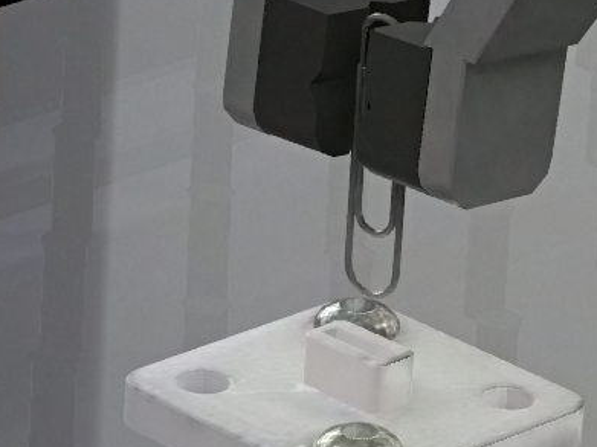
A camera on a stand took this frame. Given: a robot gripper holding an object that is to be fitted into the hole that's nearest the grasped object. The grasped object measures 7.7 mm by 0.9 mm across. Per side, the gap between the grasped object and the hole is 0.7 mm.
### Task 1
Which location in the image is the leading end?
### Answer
[370, 298]
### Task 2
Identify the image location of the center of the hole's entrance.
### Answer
[359, 342]
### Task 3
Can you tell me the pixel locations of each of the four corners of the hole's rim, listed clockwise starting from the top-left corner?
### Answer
[322, 331], [336, 326], [396, 353], [382, 358]
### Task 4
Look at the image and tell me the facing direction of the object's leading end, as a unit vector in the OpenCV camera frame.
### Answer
[-0.08, 0.92, 0.38]
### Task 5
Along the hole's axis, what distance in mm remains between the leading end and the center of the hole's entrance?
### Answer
5.6 mm
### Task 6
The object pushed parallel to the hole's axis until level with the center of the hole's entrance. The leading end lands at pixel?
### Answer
[367, 342]
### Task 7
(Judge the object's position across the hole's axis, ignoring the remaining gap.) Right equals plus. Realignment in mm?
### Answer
-0.9 mm
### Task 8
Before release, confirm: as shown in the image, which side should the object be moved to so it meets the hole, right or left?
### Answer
Left
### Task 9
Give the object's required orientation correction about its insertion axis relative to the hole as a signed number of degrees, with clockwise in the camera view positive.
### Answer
8°
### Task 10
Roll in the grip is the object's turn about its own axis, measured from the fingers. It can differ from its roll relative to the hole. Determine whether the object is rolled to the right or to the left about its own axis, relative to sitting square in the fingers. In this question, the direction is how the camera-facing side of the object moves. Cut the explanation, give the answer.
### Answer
right
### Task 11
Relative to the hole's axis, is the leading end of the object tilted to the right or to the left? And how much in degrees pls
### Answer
0 degrees
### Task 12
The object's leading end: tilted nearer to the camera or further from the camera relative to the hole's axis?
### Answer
nearer
